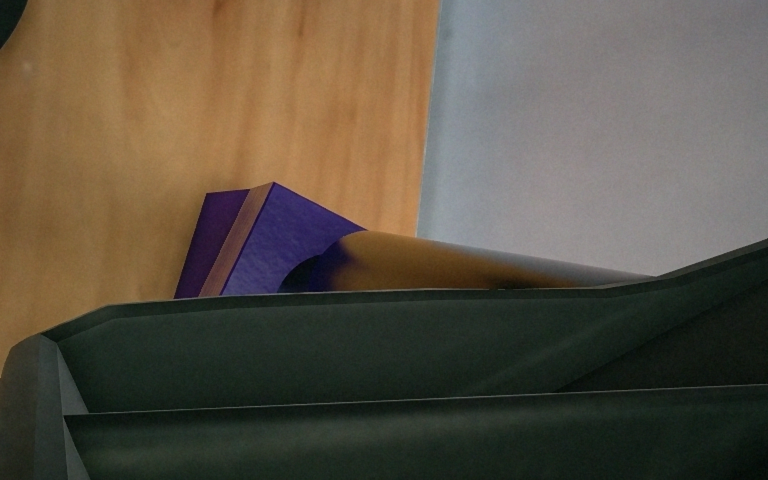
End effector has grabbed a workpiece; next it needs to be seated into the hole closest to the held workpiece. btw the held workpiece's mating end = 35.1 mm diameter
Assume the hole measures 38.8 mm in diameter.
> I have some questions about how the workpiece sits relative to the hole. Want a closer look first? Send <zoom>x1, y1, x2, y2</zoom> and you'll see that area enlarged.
<zoom>170, 150, 490, 470</zoom>
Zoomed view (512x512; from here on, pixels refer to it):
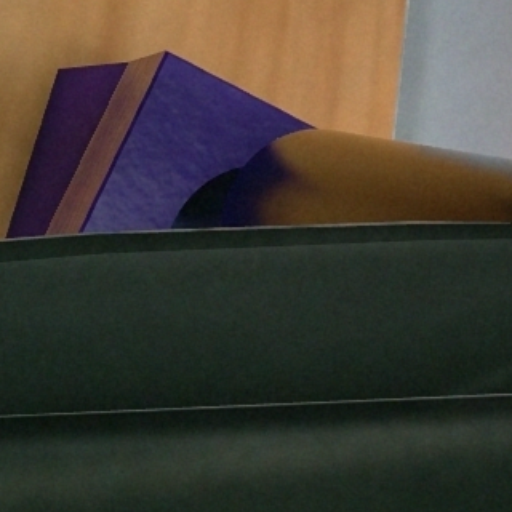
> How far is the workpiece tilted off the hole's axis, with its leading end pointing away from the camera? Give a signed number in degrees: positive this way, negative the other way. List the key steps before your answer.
If it were straight, the workpiece would be seen about 20° from end-on
It's seen about 19° from end-on
Its back end leans 20 - 19 = 1° toward the camera, so its leading end points away from the camera
Final answer: +1
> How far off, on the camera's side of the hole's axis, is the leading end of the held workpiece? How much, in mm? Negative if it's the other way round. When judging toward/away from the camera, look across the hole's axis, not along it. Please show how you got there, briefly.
Leading end at [315, 226], hole at [261, 264]
Gap along the axis ≈ 23.4 mm
Pushed straight in, it lands at [275, 219]
Its miss has a component of 3.4 px away from the camera
Scale that way ≈ 4.89 px/mm
Offset = 3.4 / 4.89 = 0.7 mm
Final answer: -0.7
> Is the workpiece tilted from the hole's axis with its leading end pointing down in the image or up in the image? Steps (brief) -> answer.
Leading end at [315, 226]
10 mm back along its center line: [333, 234]
If it were straight, that would be at [335, 230]
The difference has a component of 4.2 px down in the image
At about 5.89 px/mm, that's 4.2 / 5.89 = 0.7 mm
Its back end leans asin(0.7 / 10) = 4° that way, so its leading end points up in the image
Final answer: up
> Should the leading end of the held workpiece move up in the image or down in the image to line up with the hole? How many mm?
down, 9.1 mm
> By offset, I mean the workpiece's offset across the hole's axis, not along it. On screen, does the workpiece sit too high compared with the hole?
Yes
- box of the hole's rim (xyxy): [163, 164, 354, 363]
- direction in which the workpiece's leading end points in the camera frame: [-0.33, -0.06, 0.94]
